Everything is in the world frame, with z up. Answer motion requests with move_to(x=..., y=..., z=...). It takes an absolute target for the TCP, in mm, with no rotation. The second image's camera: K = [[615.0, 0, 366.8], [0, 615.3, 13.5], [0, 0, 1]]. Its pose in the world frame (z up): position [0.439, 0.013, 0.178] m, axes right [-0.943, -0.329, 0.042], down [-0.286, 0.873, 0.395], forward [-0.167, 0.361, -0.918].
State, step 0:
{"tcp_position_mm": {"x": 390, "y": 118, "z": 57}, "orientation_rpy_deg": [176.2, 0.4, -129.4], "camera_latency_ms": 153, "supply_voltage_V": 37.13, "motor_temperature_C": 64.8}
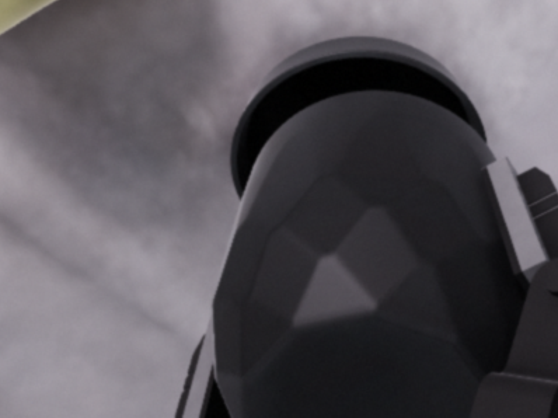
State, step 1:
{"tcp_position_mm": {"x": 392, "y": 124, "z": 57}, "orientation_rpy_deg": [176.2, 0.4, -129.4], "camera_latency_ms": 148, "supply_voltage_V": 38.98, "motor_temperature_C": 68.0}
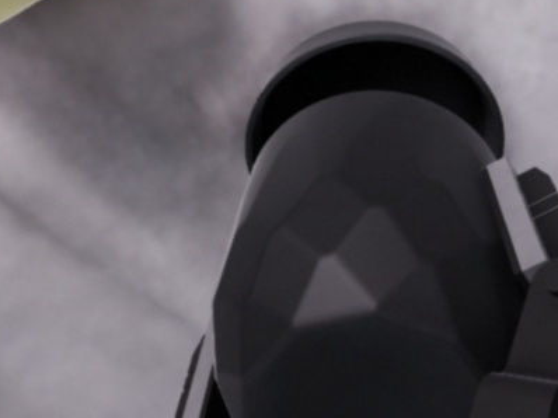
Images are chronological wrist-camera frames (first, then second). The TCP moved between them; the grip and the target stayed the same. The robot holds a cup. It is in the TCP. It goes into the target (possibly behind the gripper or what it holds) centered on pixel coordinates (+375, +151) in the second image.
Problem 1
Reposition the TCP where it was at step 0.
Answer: move_to(x=390, y=118, z=57)
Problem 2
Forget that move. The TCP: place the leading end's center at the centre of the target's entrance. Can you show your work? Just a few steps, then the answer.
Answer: Now at {"x": 392, "y": 124, "z": 57}
Move by {"x": 1, "y": -5, "z": -22}
x: 392 + 1 = 393
y: 124 - 5 = 119
z: 57 - 22 = 35
So: move_to(x=393, y=119, z=35)
